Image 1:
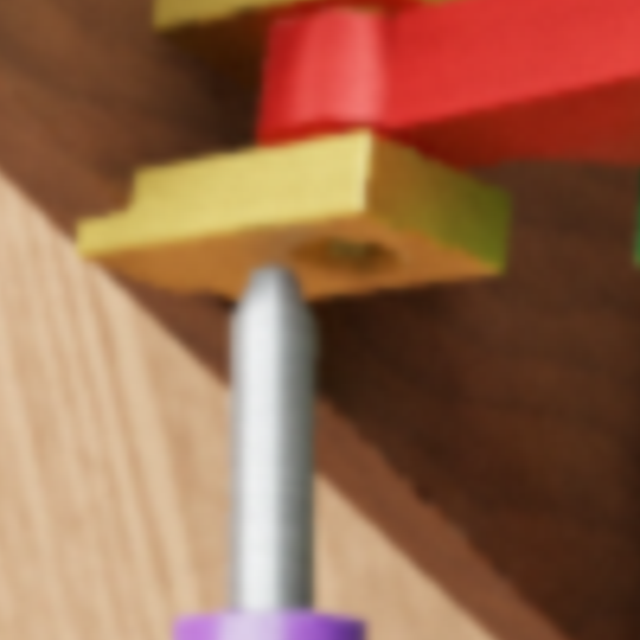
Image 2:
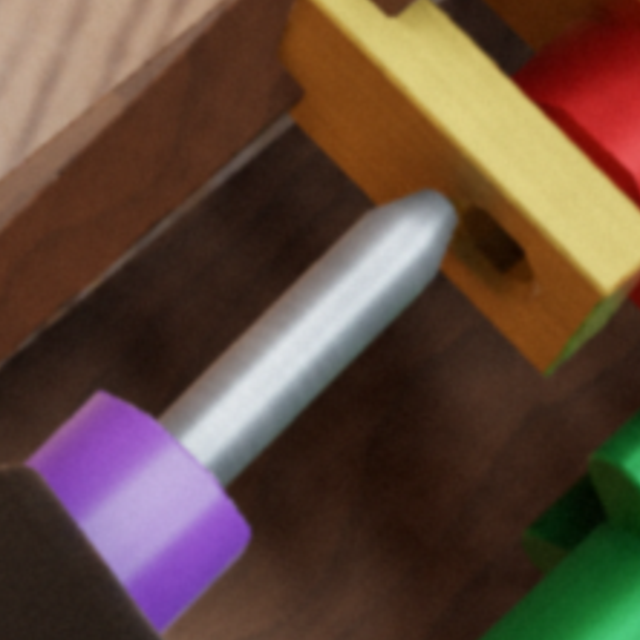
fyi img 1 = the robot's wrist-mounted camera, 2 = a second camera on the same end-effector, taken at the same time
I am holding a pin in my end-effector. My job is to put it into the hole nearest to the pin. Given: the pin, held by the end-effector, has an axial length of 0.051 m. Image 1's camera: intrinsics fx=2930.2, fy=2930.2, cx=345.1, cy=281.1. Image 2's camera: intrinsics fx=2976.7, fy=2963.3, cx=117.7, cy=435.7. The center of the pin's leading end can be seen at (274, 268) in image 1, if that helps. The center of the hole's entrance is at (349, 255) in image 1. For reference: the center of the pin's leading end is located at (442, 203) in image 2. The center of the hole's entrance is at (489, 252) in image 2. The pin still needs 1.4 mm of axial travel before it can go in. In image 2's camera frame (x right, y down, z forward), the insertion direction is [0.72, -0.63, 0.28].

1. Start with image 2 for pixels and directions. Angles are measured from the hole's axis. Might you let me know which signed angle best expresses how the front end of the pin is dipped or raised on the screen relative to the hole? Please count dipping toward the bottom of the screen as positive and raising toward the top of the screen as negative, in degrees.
-4°

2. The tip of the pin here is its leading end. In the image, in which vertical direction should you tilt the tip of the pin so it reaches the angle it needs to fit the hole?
Down

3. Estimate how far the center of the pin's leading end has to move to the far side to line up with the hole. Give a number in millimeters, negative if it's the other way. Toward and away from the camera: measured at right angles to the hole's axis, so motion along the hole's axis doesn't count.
+3

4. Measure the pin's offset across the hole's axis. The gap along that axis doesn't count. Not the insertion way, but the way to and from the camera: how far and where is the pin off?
3 mm too close to the camera

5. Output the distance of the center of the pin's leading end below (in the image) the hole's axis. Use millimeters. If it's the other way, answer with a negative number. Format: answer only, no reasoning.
-4

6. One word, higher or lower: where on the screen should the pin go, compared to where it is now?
lower

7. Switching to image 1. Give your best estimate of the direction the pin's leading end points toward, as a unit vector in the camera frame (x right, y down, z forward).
[0.00, -0.97, 0.24]

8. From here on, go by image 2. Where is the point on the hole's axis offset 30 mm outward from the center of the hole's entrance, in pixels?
(157, 545)

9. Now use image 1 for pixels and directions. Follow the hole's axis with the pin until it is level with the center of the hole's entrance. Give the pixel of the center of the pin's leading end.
(276, 249)

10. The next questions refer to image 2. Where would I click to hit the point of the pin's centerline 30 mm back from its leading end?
(118, 525)

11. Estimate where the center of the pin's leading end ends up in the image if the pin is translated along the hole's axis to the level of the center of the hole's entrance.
(457, 190)

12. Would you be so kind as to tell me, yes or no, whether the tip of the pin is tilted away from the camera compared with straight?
No

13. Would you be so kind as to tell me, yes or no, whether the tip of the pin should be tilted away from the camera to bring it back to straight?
Yes

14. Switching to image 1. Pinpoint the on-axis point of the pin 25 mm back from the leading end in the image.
(270, 623)
